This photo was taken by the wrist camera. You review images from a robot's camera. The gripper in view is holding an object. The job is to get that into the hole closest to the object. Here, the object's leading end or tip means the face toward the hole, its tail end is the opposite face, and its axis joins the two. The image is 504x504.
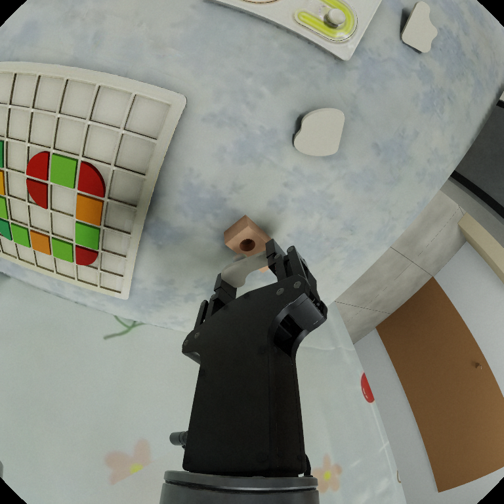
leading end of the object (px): (239, 256)
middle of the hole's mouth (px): (247, 245)
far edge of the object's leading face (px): (240, 261)
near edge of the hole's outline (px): (246, 239)
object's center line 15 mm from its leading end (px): (241, 270)
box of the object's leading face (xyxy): [233, 252, 246, 261]
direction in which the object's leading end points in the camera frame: [-0.16, -0.66, 0.73]
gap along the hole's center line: 16.3 mm
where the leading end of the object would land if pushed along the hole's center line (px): (237, 244)
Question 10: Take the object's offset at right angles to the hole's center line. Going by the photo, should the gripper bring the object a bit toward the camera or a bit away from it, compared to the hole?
A bit away from the camera, 3.3 mm.
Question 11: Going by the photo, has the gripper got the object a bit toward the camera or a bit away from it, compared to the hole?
A bit toward the camera, 3.3 mm.
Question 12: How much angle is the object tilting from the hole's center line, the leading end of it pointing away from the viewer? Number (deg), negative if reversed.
-1
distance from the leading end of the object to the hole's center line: 8.9 mm
